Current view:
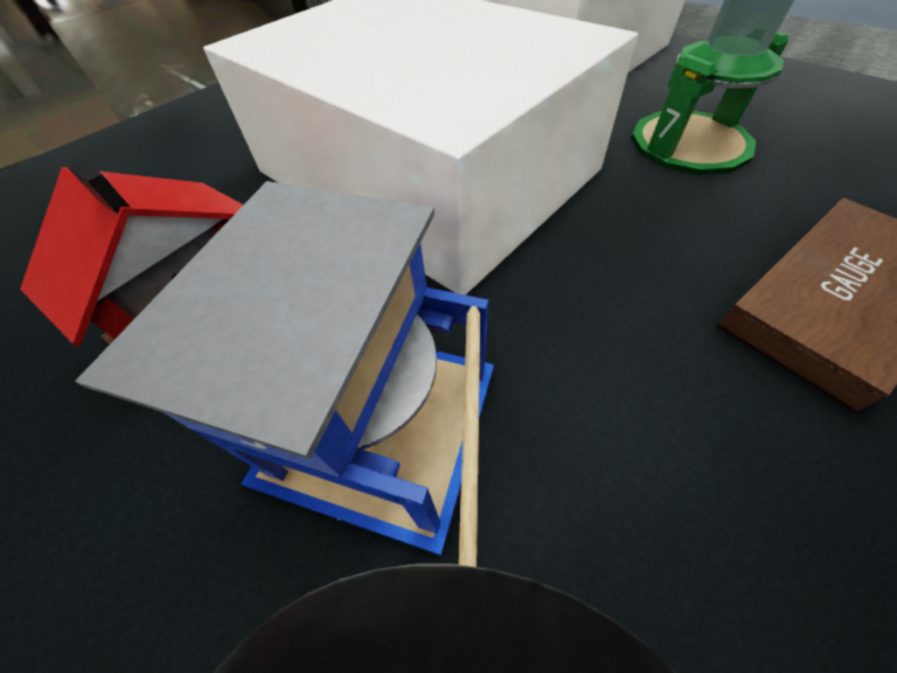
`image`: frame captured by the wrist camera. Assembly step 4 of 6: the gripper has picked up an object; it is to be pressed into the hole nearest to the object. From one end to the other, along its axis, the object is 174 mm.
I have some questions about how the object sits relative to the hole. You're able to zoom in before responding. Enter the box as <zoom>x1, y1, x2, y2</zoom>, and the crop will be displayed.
<zoom>410, 250, 530, 370</zoom>
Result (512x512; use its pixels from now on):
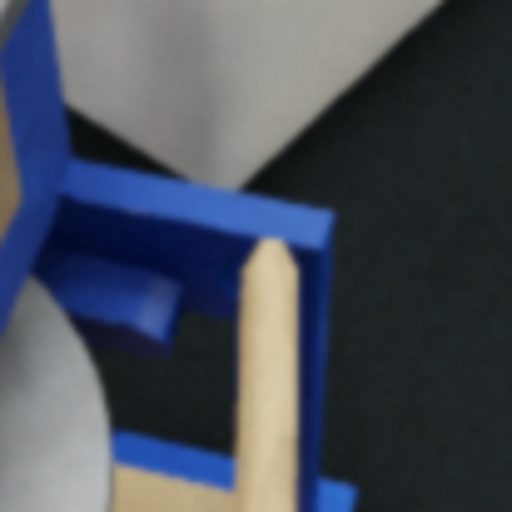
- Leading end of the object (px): (271, 242)
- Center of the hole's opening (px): (252, 281)
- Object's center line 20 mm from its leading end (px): (268, 365)
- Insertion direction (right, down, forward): [0.29, -0.80, 0.52]
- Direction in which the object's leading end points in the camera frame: [0.05, -0.89, 0.45]
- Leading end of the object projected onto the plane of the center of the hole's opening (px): (280, 215)

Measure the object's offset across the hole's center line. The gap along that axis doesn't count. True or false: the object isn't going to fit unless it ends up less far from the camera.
False

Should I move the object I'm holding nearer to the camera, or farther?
I should move it farther.

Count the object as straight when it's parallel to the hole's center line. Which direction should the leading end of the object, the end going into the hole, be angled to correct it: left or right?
right

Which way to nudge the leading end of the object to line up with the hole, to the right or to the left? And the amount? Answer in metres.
0.0007 m left

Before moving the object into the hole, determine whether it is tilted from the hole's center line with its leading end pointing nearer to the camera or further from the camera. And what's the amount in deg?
4 degrees nearer
